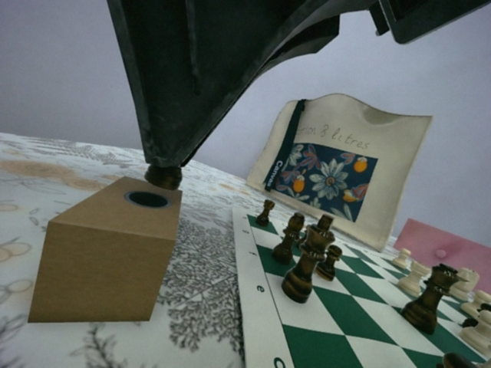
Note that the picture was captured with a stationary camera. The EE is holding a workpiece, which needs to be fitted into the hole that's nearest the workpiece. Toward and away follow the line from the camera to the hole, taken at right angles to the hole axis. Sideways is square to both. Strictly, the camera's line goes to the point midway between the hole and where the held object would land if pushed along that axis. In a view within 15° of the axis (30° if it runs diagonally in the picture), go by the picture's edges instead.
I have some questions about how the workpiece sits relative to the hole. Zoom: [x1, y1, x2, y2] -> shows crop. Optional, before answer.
[110, 150, 210, 250]
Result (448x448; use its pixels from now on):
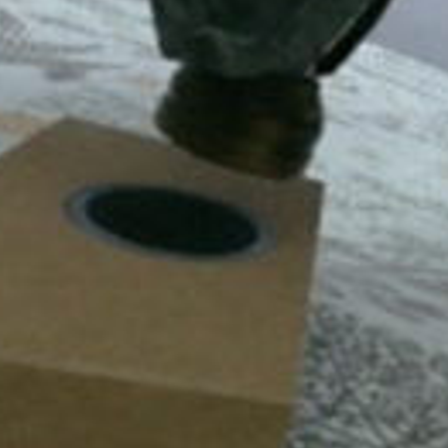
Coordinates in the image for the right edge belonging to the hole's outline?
[259, 236]
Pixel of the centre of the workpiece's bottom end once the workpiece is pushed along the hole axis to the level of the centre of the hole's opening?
[205, 235]
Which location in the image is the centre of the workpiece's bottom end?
[231, 146]
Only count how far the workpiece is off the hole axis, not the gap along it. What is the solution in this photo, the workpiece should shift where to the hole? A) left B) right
A
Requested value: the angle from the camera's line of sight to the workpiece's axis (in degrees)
73 deg
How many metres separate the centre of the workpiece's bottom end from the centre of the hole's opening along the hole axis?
0.011 m
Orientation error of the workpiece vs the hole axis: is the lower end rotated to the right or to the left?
Left
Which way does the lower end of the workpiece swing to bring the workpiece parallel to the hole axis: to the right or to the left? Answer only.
Right
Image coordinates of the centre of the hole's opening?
[176, 220]
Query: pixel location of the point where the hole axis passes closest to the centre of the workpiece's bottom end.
[202, 132]
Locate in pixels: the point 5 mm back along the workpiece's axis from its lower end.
[250, 105]
